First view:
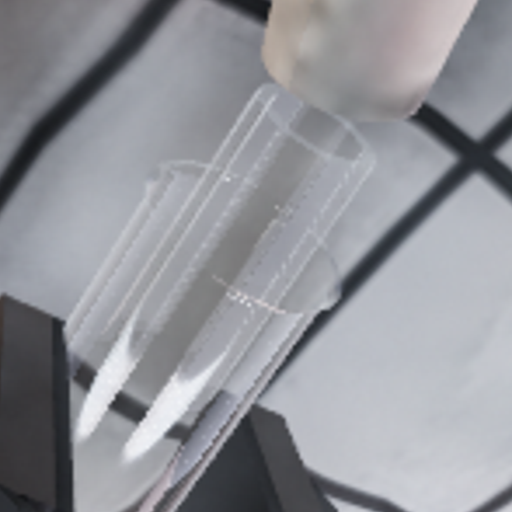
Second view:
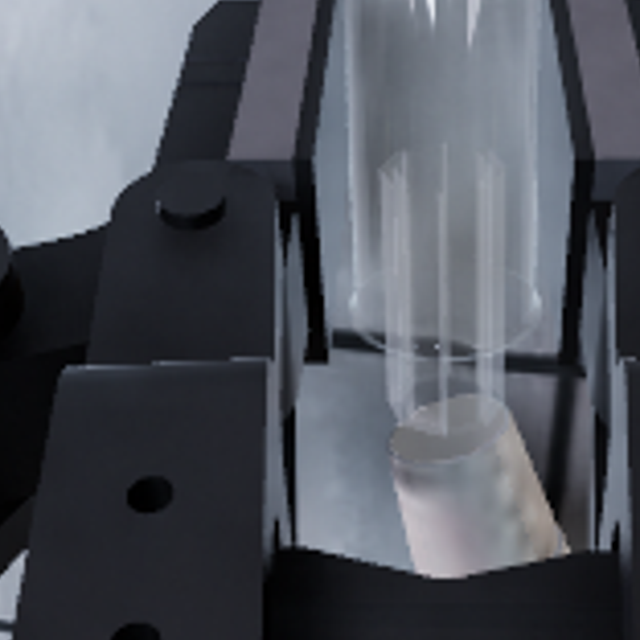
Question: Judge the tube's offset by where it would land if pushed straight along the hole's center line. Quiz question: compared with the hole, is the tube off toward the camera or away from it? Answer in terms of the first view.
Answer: Toward it
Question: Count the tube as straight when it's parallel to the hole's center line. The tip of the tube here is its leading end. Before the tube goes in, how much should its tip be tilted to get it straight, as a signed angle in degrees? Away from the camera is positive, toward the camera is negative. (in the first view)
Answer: -9°
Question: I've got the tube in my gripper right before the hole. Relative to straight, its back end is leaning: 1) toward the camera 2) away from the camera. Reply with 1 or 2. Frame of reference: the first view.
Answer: 1
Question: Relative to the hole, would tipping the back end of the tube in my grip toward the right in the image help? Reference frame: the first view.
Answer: Yes
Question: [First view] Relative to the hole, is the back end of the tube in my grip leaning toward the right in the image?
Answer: No
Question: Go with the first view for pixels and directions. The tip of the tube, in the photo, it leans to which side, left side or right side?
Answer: right
